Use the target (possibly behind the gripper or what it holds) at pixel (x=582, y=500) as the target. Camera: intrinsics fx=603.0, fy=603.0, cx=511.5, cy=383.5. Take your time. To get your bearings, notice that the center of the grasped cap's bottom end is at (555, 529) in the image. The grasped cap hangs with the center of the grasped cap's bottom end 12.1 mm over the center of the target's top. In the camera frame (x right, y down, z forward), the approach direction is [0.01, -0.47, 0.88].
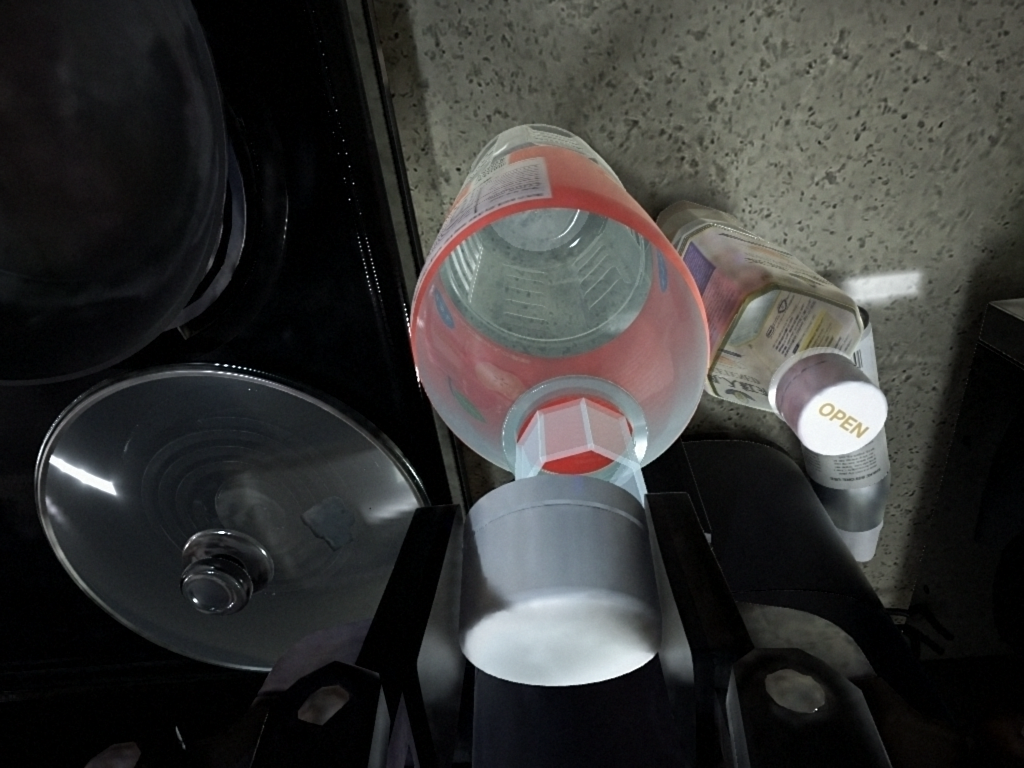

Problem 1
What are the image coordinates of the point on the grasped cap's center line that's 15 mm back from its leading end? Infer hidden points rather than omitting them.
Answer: (561, 613)
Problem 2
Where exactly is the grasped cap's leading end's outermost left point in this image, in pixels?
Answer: (465, 537)
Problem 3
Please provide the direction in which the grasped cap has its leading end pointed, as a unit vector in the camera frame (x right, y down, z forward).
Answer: [-0.01, -0.68, 0.74]
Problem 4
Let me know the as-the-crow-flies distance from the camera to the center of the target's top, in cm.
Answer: 11.8 cm
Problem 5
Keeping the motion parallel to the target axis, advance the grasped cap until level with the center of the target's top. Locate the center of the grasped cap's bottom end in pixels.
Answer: (551, 485)
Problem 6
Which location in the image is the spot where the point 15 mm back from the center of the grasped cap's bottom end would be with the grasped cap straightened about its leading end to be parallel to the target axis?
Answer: (560, 598)
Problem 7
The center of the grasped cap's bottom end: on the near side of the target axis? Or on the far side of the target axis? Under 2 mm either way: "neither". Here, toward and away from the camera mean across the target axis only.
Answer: near side
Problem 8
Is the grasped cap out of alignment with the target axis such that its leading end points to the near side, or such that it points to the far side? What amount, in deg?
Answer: near side, 14.8 degrees
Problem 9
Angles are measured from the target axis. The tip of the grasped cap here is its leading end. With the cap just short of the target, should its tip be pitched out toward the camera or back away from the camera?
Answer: Back away from the camera
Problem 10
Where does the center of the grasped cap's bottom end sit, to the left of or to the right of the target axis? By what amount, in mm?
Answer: left, 5.5 mm
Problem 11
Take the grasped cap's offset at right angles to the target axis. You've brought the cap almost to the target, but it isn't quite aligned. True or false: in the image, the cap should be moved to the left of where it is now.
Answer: False
